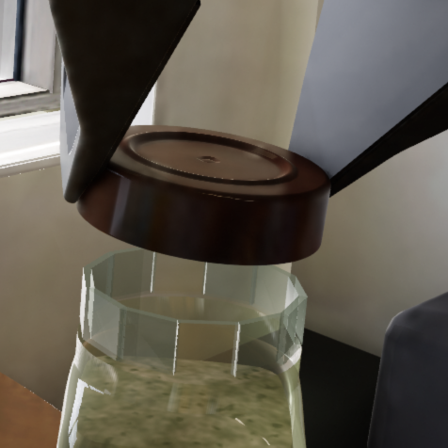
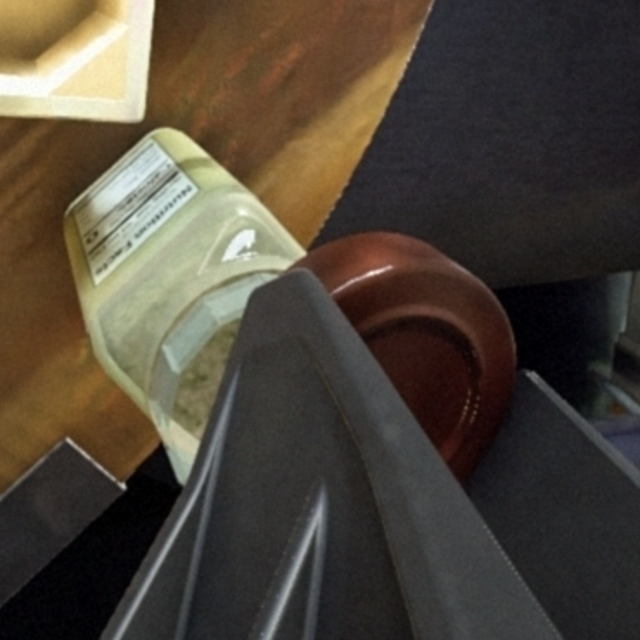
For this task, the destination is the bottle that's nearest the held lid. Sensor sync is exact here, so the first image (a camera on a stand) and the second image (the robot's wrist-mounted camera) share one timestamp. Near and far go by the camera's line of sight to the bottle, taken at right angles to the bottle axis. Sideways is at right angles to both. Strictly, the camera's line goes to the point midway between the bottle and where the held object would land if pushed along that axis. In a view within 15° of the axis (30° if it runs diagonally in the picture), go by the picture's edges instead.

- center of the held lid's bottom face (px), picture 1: (198, 221)
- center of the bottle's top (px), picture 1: (194, 281)
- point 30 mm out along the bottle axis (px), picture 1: (209, 113)
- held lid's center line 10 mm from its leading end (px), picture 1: (206, 168)
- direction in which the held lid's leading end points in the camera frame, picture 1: [-0.14, 0.97, 0.21]
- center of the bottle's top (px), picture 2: (278, 404)
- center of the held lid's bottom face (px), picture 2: (355, 365)
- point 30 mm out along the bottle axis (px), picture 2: (354, 525)
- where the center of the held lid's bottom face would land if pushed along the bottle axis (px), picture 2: (339, 347)
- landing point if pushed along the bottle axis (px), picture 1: (195, 255)
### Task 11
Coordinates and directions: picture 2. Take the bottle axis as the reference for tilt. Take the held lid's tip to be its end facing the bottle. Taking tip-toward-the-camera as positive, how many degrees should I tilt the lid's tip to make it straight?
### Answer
-3.8 degrees
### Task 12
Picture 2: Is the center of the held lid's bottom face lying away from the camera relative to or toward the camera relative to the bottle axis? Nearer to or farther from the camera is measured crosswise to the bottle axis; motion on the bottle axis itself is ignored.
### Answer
toward
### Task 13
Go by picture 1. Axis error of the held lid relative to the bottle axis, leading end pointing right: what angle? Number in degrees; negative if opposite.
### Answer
-3.8
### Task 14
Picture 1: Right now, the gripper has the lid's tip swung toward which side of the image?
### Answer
Left
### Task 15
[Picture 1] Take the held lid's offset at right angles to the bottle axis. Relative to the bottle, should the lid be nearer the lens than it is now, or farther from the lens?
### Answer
Nearer
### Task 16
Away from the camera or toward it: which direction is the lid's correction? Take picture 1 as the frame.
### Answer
Toward the camera.
